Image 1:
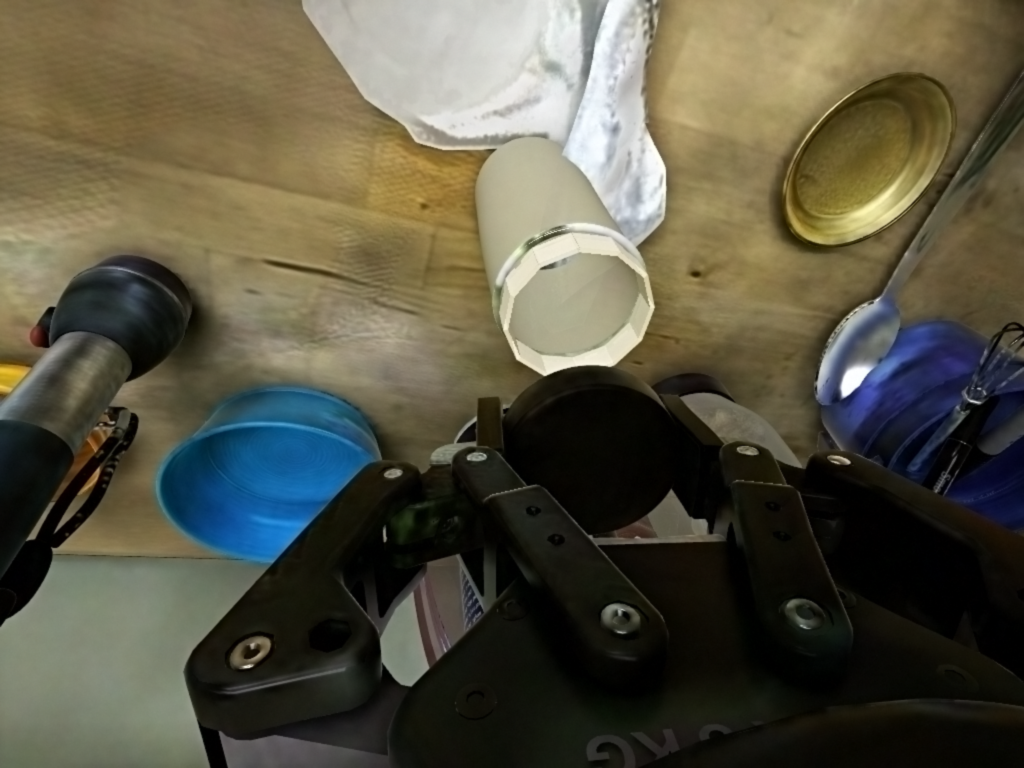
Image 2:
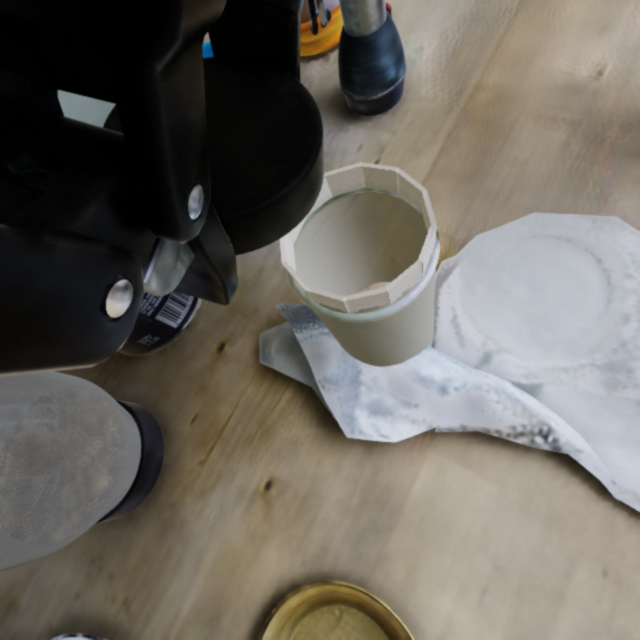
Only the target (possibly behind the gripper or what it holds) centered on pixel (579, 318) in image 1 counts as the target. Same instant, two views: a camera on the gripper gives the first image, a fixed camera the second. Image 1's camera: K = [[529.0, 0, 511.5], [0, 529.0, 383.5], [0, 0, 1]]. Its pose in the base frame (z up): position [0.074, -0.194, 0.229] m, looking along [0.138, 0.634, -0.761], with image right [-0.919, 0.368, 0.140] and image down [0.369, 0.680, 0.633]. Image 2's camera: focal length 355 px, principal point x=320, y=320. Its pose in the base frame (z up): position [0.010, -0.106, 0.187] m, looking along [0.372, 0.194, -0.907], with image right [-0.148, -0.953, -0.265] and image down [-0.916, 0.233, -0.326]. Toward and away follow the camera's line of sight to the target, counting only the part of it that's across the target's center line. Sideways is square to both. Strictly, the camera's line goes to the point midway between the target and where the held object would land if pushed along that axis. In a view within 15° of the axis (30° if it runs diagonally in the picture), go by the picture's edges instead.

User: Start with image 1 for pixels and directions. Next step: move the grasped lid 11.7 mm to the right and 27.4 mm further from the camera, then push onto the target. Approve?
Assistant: Not yet. That move goes the wrong way. Swing the grasped lid's rear end 14° further from the camera, pivoting on its leading end. Shift the grasped lid 11.7 mm to the right and 27.4 mm nearer to the camera. Then slide it straight on.
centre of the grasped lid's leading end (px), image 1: x=583, y=441
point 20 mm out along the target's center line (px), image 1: x=597, y=359
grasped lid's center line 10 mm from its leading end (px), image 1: x=590, y=460
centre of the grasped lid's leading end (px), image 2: x=226, y=172
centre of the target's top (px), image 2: x=352, y=227
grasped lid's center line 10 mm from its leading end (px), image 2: x=214, y=140
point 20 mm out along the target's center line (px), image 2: x=336, y=178
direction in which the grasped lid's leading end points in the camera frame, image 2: [0.02, 0.35, 0.94]
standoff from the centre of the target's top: 20.6 mm
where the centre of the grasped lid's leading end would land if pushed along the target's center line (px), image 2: x=260, y=219
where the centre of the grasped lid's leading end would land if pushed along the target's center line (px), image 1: x=568, y=396
